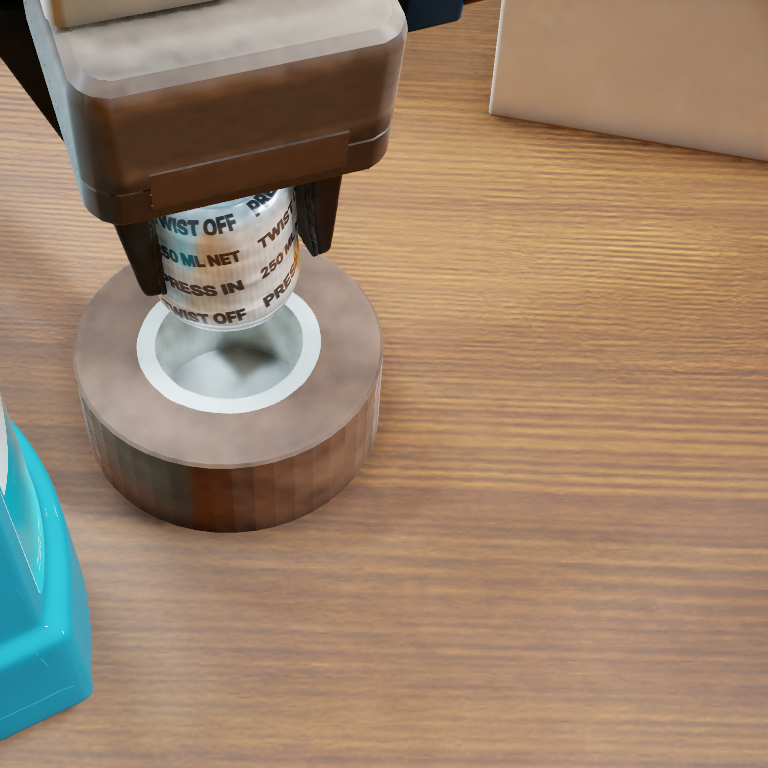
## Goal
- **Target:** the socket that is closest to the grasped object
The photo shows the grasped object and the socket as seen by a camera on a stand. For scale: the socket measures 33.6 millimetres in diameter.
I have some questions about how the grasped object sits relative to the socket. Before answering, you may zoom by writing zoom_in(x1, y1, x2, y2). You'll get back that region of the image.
zoom_in(60, 180, 380, 500)
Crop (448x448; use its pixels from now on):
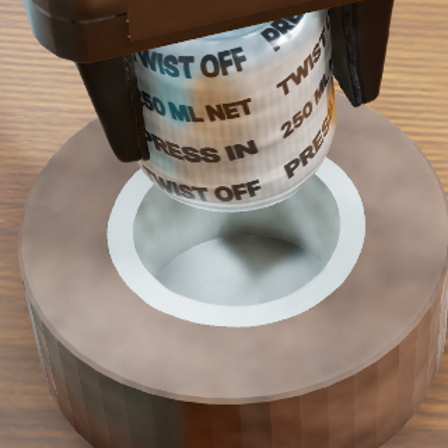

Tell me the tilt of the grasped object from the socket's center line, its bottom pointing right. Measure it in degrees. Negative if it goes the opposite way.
1

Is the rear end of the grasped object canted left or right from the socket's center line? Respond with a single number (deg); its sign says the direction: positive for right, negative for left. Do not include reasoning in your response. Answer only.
-1

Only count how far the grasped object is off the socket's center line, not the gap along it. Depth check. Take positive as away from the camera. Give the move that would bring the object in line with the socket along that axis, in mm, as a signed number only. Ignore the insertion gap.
-5.6

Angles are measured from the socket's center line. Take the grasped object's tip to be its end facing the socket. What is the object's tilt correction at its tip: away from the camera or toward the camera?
The tip needs 6° toward the camera.

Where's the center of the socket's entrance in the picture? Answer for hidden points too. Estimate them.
[237, 225]

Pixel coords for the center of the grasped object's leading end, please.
[234, 136]

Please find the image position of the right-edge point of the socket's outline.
[341, 218]

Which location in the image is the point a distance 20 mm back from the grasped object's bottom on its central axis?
[225, 55]

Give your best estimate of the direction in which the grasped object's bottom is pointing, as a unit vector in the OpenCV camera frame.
[-0.04, 0.53, 0.84]

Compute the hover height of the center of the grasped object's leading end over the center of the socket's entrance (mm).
14.9 mm

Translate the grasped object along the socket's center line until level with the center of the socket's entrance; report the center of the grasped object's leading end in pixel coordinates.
[238, 199]
